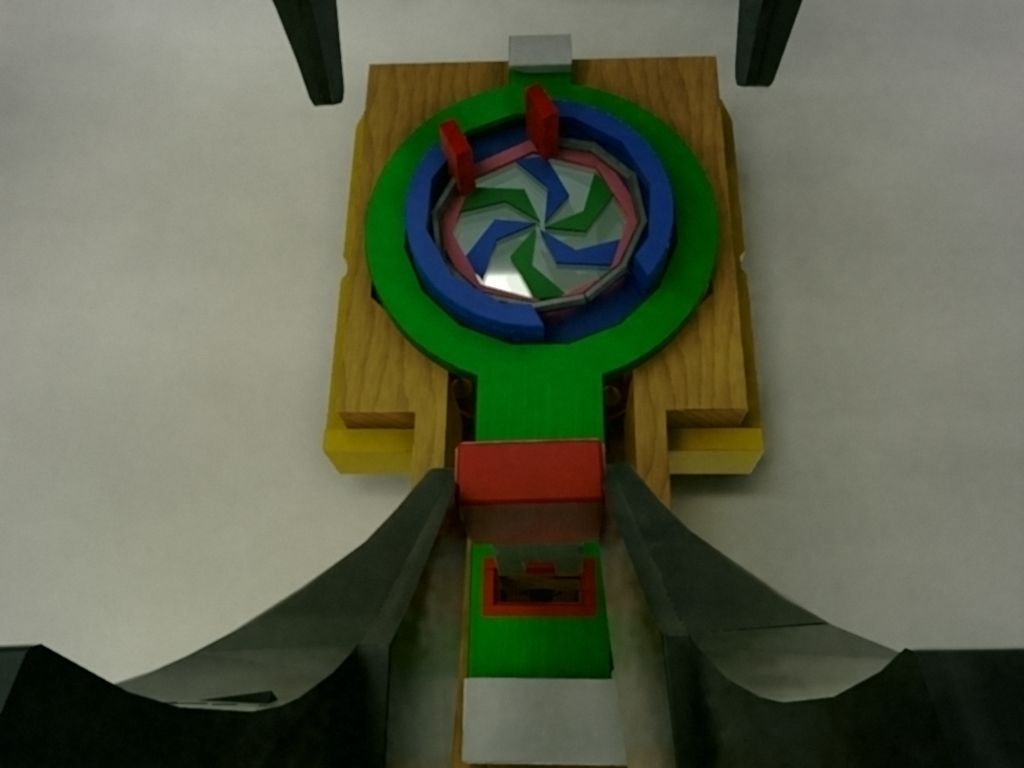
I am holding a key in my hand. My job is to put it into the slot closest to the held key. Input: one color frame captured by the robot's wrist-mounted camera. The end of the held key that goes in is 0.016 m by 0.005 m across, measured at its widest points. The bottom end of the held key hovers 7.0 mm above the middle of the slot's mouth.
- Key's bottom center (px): (541,567)
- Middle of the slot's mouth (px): (539,586)
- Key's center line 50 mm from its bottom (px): (530,474)
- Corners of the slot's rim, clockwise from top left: (496,570), (582,570), (583,603), (495,602)
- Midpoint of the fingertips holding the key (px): (531,457)
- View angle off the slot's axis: 11°
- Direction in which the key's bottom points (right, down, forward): [0.06, 0.45, 0.89]
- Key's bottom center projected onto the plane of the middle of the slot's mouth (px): (541,574)
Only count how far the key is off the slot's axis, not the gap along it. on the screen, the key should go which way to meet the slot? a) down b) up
a
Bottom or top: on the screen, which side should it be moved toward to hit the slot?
bottom
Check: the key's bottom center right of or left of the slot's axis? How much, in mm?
Right, 0.6 mm
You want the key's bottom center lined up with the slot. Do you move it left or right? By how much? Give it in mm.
Left, 0.6 mm
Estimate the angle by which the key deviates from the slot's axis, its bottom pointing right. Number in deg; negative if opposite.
1
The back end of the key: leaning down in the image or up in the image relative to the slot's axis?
Up
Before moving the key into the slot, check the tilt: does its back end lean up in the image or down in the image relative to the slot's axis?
Up
